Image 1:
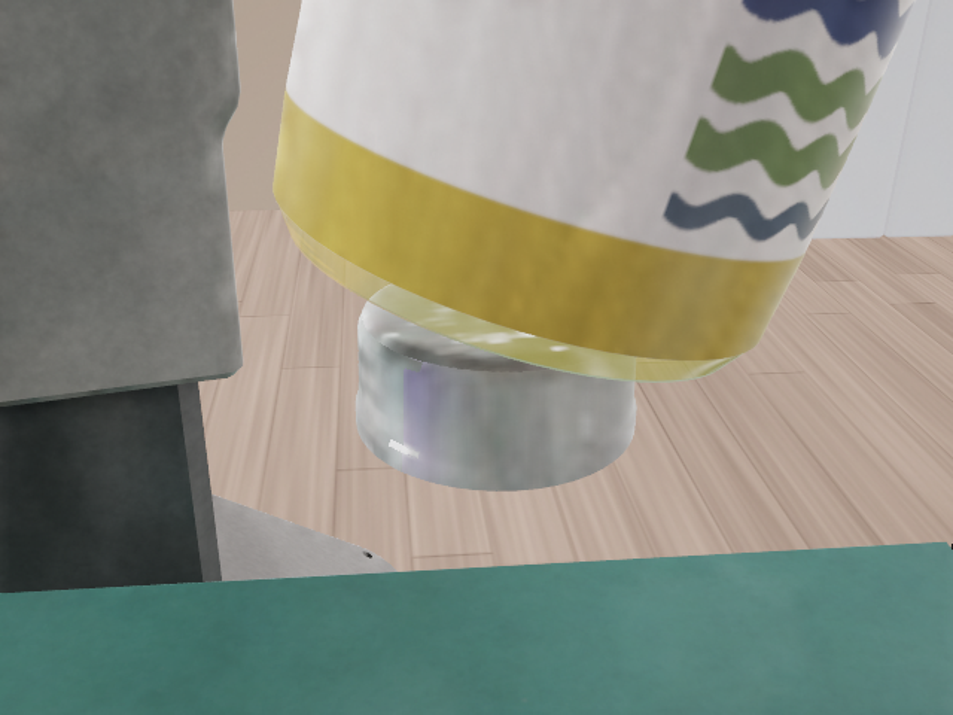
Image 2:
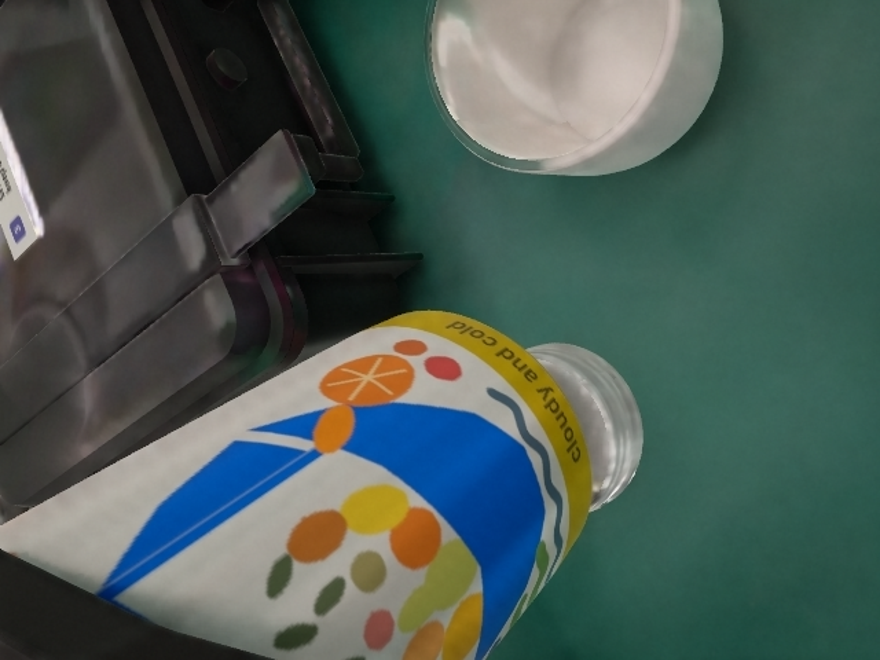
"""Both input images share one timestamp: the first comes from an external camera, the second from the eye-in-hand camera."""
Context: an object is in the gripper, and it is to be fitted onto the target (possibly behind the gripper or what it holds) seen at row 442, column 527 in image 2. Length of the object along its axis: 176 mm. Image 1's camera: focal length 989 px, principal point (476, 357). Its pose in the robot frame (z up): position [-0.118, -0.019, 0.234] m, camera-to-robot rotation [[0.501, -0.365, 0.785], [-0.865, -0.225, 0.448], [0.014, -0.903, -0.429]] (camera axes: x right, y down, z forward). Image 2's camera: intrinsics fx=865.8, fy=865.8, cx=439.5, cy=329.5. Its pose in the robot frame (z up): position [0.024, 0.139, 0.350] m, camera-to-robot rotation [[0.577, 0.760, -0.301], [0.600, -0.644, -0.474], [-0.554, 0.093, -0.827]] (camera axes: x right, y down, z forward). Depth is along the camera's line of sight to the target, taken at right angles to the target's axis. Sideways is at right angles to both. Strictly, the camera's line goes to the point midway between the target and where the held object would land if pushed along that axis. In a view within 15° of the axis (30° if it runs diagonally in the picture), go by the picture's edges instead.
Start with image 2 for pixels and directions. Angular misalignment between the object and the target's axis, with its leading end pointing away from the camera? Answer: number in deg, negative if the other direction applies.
-9
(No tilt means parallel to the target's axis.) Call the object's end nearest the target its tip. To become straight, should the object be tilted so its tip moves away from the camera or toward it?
It should be tilted so its tip moves away from the camera.
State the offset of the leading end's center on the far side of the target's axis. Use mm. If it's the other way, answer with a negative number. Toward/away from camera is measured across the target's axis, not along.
+8.5
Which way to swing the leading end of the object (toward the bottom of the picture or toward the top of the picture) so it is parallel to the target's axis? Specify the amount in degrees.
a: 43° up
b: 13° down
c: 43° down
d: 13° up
b
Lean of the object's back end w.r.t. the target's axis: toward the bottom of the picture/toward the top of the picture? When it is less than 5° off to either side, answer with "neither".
down
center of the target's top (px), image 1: (497, 308)
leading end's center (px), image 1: (512, 273)
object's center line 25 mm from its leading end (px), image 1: (574, 80)
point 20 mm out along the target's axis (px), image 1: (501, 168)
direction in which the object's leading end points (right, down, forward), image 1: [-0.28, 0.89, 0.37]
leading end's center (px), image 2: (468, 438)
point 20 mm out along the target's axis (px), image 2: (482, 461)
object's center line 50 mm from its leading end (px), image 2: (319, 563)
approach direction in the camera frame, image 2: [0.55, -0.09, 0.83]
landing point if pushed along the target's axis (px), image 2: (489, 430)
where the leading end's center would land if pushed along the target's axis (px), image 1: (510, 337)
